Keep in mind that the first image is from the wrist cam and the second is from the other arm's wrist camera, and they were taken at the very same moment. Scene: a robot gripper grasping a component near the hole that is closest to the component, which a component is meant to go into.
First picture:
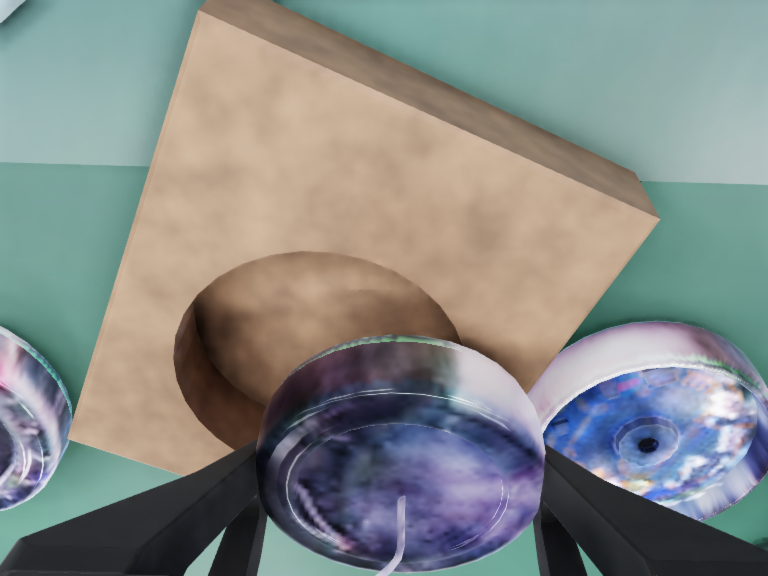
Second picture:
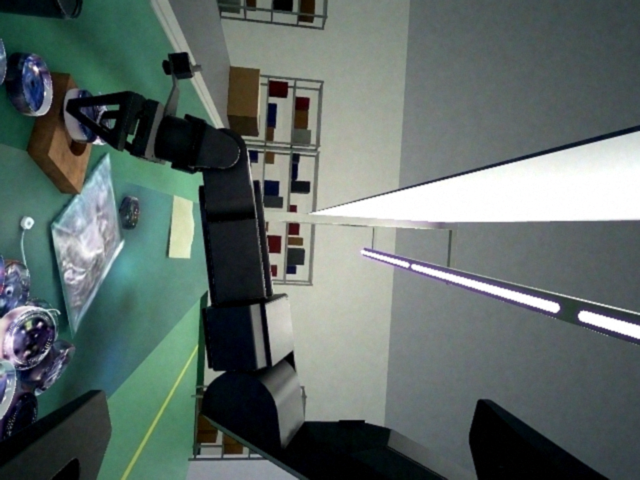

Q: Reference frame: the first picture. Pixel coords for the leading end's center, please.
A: x=400, y=433

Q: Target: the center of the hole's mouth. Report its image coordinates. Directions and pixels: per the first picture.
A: x=320, y=376

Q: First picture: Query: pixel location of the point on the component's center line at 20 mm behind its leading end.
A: x=399, y=505

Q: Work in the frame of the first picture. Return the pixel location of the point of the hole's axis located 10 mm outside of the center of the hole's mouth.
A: x=315, y=405

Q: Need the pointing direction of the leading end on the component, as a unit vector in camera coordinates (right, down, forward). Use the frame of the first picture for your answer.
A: [0.03, -0.61, 0.79]

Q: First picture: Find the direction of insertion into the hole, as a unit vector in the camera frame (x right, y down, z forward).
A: [0.03, -0.56, 0.83]

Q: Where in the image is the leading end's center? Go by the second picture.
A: x=75, y=116

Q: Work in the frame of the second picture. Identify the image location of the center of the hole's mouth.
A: x=77, y=129

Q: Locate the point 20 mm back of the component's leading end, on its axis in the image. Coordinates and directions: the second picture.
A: x=92, y=116

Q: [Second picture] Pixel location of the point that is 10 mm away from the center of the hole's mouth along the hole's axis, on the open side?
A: x=85, y=130

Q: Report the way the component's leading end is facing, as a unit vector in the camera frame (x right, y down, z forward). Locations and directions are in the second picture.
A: [-0.99, 0.01, -0.12]

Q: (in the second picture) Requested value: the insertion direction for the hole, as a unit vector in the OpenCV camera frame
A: [-0.99, -0.05, -0.12]

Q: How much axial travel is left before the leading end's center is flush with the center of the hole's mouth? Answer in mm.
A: 5 mm

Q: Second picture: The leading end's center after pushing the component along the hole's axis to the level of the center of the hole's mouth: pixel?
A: x=70, y=115

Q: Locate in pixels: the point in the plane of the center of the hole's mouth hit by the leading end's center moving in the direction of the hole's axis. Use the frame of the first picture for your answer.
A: x=400, y=417

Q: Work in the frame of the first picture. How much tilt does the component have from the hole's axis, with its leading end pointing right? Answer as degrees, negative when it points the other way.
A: 0

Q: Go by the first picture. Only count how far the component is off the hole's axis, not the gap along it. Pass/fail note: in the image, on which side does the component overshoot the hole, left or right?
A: Right

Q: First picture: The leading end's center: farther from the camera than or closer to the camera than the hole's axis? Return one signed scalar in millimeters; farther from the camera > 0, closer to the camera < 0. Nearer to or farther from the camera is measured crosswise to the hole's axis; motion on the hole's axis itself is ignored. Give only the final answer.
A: 11

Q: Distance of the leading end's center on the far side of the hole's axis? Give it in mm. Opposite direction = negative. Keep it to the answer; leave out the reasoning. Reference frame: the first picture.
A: 11

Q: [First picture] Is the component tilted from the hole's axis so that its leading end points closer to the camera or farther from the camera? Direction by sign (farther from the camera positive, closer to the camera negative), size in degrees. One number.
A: -3

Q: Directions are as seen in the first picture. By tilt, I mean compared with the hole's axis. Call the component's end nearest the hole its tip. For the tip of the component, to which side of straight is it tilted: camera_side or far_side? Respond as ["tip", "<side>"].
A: ["tip", "camera_side"]

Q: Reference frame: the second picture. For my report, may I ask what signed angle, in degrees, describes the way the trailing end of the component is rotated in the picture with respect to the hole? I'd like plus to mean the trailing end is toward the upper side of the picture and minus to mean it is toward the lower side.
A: +3°

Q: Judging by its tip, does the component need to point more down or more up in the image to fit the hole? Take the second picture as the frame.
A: up

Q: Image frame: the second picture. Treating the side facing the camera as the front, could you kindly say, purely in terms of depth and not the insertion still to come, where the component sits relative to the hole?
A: In front of it
